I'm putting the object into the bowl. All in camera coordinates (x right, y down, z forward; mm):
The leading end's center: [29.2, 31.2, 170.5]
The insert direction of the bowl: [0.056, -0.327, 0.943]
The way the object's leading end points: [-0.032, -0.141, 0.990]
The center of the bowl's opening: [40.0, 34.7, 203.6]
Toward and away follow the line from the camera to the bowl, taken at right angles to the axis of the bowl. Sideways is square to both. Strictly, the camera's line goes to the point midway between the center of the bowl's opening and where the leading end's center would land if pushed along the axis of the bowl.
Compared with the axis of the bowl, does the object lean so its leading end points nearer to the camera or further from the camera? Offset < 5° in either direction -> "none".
Further
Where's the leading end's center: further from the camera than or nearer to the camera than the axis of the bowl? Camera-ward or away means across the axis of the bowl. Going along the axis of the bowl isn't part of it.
Nearer
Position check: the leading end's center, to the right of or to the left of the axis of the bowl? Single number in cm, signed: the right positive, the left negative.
-0.50
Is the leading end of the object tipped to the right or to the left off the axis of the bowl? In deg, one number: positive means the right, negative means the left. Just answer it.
-7.7
